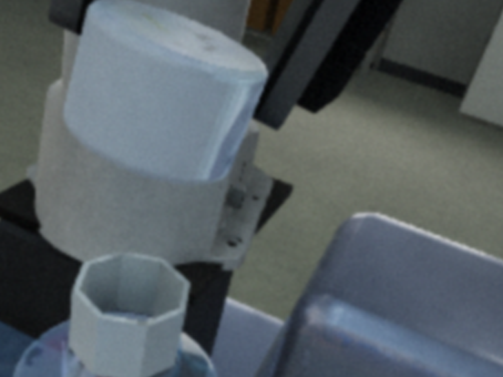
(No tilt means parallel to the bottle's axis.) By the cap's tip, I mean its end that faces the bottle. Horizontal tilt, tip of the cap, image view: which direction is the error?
Left

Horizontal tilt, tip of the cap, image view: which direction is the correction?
Right

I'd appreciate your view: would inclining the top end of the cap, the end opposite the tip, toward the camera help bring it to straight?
Yes

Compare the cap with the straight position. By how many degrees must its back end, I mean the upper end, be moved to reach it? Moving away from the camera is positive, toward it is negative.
-3°

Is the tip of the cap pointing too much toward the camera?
Yes

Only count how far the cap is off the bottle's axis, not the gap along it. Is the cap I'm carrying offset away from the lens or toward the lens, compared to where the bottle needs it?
It's offset toward the lens.

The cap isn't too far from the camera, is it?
No, it isn't.

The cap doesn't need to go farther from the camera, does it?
Yes, it does.

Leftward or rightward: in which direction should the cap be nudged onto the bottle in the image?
Rightward

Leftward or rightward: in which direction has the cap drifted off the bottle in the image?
Leftward
